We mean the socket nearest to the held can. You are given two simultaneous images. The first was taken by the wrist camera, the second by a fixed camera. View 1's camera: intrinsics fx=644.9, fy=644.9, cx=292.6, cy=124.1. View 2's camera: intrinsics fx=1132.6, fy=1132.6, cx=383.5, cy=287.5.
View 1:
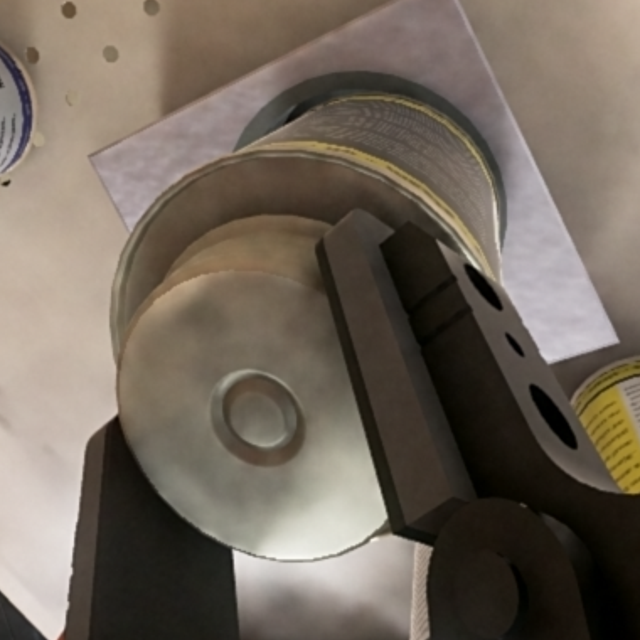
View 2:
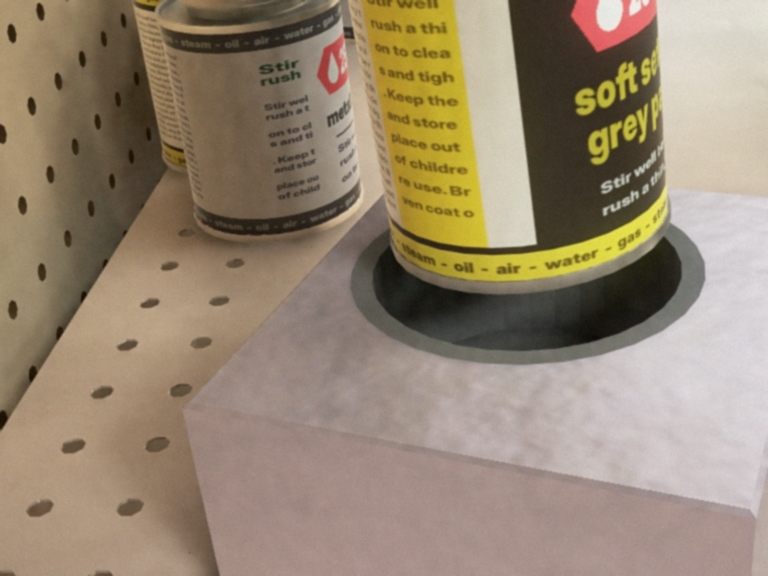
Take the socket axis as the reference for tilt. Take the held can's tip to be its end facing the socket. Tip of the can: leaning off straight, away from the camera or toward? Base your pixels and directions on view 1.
Away
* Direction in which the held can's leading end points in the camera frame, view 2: [0.17, 0.86, 0.48]
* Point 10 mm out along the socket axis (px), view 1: [353, 224]
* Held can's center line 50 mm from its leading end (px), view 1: [334, 280]
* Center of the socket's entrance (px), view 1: [358, 211]
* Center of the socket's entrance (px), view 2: [524, 266]
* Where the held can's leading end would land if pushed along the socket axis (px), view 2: [529, 253]
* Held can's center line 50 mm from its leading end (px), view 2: [503, 16]

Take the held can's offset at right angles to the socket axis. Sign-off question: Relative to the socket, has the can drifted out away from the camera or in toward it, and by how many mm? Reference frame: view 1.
In toward the camera, 5.0 mm

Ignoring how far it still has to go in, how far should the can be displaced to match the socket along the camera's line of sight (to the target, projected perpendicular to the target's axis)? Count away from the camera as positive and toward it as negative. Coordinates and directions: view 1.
+5.0 mm
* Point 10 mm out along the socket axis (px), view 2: [522, 229]
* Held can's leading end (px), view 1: [374, 211]
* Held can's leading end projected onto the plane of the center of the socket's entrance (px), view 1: [377, 201]
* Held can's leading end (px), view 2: [528, 223]

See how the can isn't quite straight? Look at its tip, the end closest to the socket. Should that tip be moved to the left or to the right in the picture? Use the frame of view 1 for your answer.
Left

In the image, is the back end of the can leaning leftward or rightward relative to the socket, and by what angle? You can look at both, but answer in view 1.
Leftward, 4°

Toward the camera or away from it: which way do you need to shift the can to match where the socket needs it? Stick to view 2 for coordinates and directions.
Toward
